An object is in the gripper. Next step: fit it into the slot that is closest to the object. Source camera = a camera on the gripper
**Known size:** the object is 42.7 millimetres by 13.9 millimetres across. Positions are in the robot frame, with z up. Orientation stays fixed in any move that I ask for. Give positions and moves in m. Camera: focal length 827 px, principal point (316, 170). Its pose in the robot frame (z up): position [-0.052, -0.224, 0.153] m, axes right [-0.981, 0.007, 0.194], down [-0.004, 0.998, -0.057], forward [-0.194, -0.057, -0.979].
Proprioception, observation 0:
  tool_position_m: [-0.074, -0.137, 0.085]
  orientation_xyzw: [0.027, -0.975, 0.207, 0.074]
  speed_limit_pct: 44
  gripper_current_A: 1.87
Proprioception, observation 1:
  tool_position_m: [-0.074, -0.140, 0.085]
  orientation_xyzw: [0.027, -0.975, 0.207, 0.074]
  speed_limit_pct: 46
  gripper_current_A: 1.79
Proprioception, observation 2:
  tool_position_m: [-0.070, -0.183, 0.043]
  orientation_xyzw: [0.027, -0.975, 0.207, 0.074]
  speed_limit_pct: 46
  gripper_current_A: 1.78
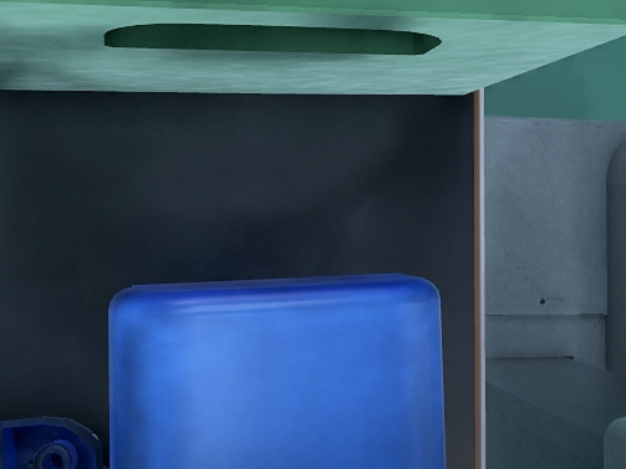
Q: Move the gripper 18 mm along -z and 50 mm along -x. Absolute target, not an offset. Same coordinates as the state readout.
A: [-0.120, -0.183, 0.025]
